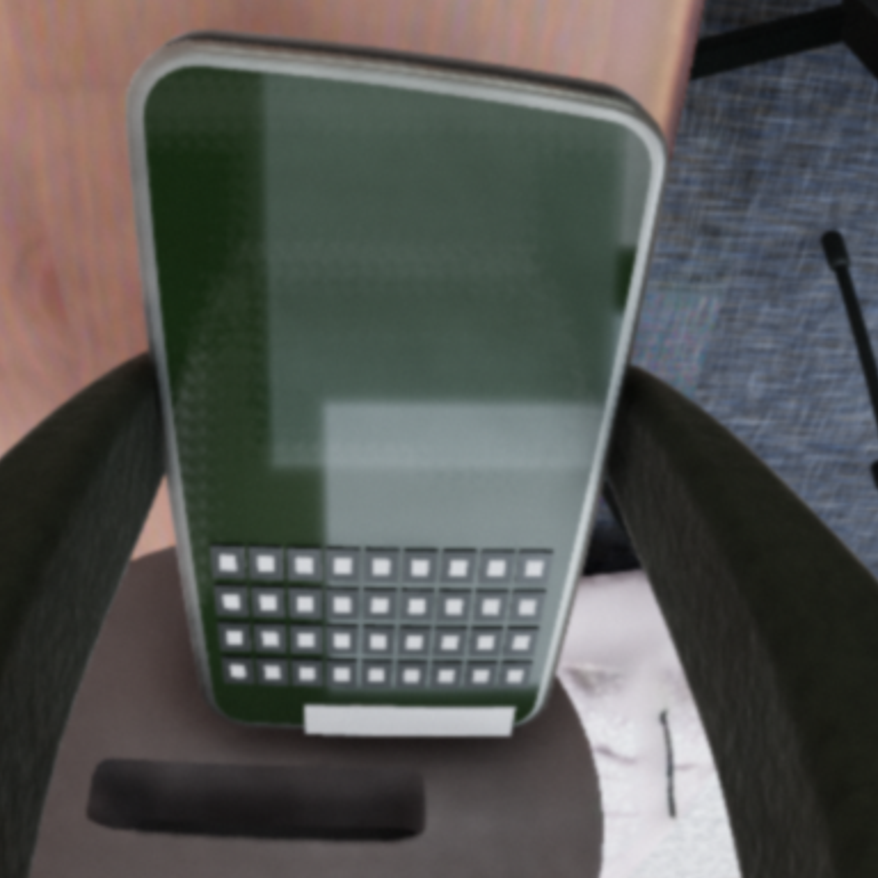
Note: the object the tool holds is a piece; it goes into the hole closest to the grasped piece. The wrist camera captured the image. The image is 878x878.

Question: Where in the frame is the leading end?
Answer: (377, 712)
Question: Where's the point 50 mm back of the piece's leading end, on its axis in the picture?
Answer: (380, 464)
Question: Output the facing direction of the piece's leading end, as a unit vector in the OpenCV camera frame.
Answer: [-0.02, 0.85, 0.53]
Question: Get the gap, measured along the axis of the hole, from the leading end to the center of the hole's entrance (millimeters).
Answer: 9 mm
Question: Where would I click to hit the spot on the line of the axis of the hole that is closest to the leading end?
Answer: (246, 779)
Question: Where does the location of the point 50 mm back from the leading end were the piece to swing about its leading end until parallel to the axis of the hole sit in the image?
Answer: (370, 525)
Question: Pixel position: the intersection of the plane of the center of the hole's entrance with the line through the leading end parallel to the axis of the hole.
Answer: (378, 737)
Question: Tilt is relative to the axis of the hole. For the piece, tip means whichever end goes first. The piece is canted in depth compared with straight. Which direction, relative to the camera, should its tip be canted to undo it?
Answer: Away from the camera
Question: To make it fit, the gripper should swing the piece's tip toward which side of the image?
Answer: Right
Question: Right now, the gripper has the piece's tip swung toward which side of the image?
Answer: Left
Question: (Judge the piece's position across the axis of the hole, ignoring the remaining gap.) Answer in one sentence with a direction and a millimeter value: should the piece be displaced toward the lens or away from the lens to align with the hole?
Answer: It should be displaced 8 mm toward the lens.
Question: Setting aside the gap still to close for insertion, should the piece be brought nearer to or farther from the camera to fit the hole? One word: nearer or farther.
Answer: nearer
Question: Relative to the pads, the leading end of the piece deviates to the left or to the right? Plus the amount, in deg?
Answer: Right, 1.1°
